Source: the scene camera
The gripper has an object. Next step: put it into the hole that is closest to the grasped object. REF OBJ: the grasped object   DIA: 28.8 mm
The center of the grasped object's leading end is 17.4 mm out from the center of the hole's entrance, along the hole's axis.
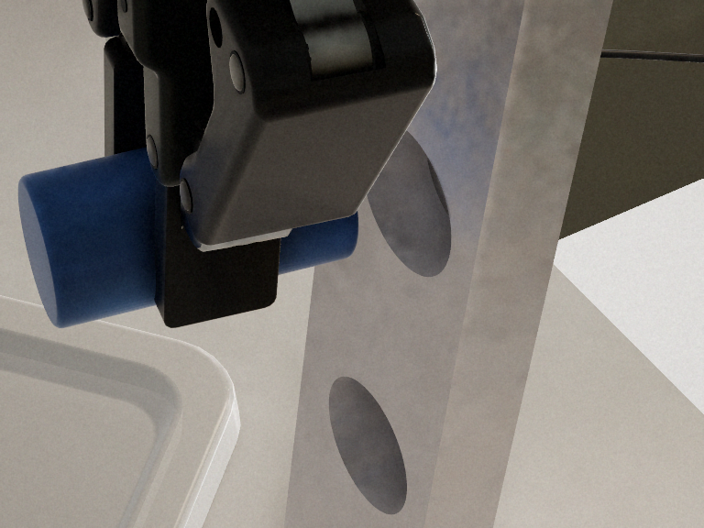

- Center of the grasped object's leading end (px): (334, 182)
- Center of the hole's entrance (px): (405, 198)
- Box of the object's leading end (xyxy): [308, 108, 360, 257]
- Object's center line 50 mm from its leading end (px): (77, 243)
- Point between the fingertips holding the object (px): (188, 246)
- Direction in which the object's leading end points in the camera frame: [0.94, -0.23, 0.26]
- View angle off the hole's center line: 64°
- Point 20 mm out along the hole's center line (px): (317, 230)
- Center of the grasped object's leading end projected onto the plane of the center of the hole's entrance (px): (411, 155)
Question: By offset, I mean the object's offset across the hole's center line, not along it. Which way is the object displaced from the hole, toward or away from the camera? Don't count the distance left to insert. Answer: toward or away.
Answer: toward
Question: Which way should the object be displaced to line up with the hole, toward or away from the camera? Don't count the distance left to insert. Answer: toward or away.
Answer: away
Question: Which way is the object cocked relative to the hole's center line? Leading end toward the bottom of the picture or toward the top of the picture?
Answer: Down
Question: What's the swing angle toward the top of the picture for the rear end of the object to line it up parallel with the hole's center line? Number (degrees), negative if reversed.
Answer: -6
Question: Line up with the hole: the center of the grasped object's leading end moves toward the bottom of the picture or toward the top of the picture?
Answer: Down
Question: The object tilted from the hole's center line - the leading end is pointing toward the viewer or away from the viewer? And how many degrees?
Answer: Toward, 10°
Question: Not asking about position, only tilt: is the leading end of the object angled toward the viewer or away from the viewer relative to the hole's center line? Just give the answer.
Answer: Toward
